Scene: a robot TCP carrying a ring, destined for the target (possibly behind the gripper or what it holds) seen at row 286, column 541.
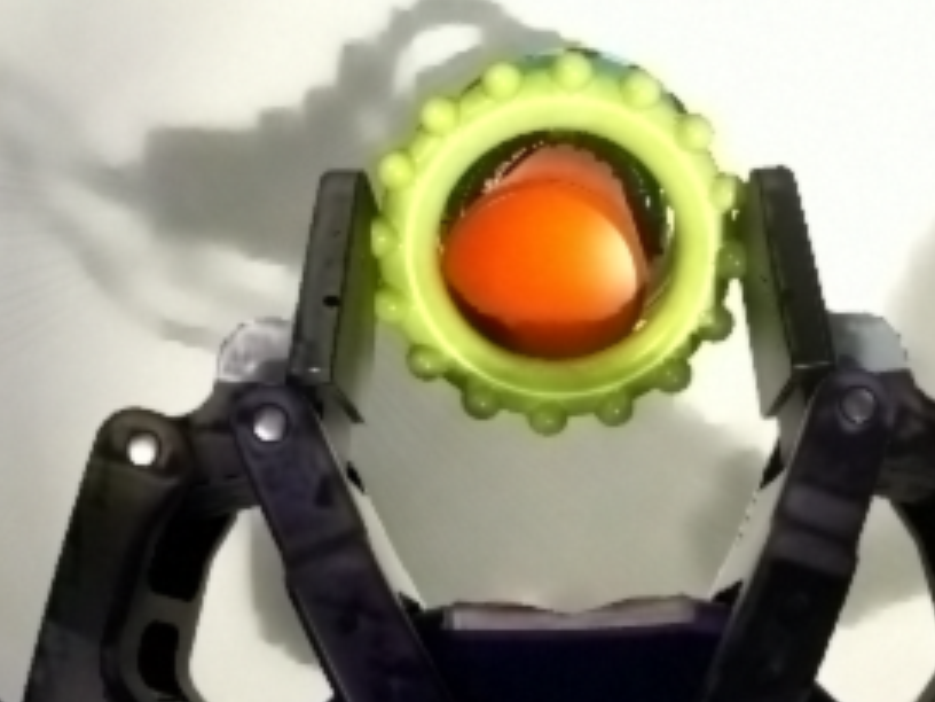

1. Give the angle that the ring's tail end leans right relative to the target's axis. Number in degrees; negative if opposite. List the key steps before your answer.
Leading end at [556, 241]
10 mm back along its center line: [558, 251]
If it were straight, that would be at [553, 252]
The difference has a component of 5.3 px right
At about 5.87 px/mm, that's 5.3 / 5.87 = 0.9 mm
Its tail end leans asin(0.9 / 10) = 5° that way, so its leading end points left
So: 5
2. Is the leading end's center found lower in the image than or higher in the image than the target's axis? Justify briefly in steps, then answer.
Leading end at [556, 241], target at [541, 286]
Gap along the axis ≈ 3.6 mm
Pushed straight on, it lands at [557, 237]
Its miss has a component of 49.0 px up in the image
Scale that way ≈ 5.15 px/mm
Offset = 49.0 / 5.15 = 9.5 mm
So: higher
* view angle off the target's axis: 15°
